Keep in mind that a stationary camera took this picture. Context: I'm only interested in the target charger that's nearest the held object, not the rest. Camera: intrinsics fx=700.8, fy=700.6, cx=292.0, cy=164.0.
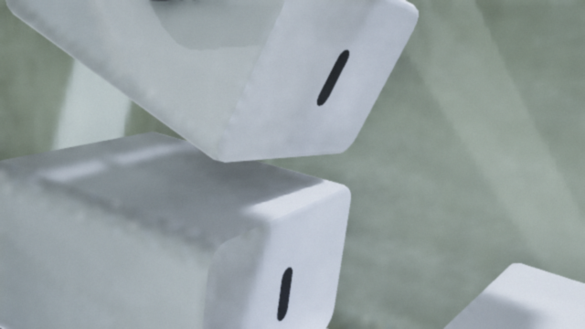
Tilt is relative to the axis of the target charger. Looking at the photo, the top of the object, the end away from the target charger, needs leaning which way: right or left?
left
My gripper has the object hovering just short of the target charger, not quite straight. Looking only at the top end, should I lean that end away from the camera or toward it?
Away from the camera.
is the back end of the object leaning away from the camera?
no
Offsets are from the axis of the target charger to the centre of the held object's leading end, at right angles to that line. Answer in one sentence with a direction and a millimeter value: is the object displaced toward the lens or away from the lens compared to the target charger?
It is displaced 1 mm away from the lens.
